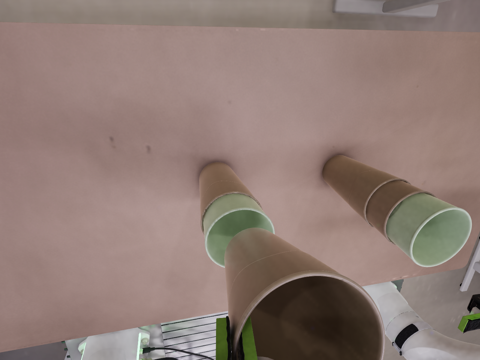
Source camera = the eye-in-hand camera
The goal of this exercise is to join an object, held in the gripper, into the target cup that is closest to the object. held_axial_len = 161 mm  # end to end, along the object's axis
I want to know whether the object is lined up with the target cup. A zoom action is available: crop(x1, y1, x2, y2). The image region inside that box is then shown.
crop(130, 100, 390, 360)
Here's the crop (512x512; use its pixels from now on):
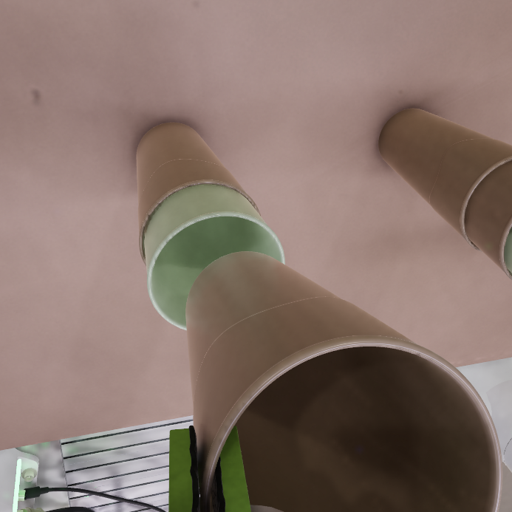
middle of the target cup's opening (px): (218, 275)
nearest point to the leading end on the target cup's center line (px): (232, 313)
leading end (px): (243, 308)
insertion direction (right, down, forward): [-0.22, -0.38, 0.90]
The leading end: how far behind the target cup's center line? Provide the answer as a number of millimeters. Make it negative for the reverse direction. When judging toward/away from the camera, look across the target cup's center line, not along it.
-0.4
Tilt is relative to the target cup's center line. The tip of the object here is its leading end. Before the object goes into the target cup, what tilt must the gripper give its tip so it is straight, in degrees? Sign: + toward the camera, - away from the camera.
+19°
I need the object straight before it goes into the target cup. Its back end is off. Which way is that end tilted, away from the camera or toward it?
Toward the camera.
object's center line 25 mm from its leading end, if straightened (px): (255, 338)
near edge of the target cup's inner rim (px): (196, 222)
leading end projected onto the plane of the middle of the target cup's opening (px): (228, 271)
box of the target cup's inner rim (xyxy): [151, 217, 282, 330]
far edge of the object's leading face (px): (265, 359)
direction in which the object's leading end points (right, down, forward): [-0.16, -0.05, 0.99]
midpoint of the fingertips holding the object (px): (203, 459)
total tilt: 20°
